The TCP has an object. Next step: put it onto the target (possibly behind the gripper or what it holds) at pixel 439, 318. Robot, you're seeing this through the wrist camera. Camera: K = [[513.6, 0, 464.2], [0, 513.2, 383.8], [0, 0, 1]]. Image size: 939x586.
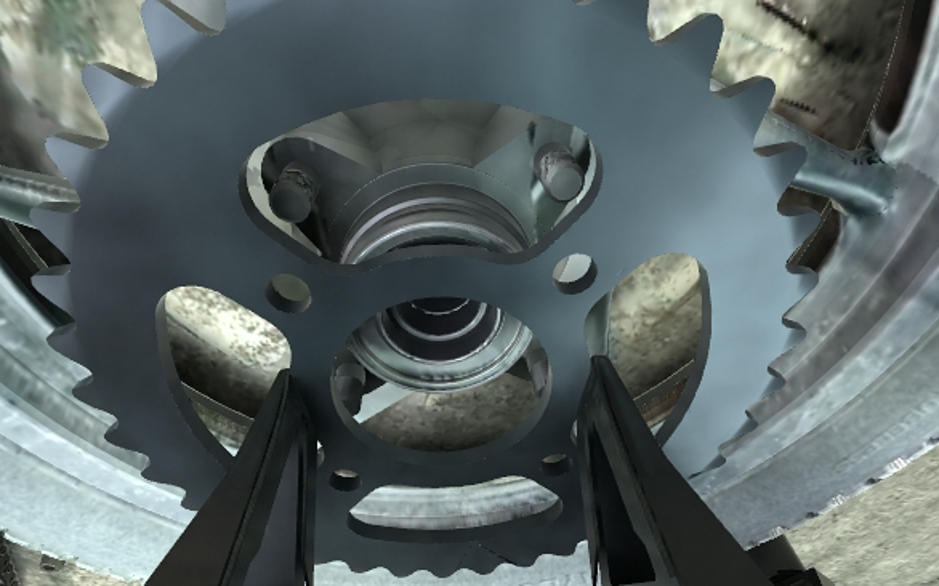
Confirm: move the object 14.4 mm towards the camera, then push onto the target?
Yes. It's already straight, so go ahead.
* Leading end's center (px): [442, 379]
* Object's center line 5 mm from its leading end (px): [442, 390]
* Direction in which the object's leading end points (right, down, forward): [-0.05, -0.64, 0.77]
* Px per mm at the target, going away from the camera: 3.1
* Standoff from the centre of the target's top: 8.6 mm
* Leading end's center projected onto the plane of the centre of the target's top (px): [441, 360]
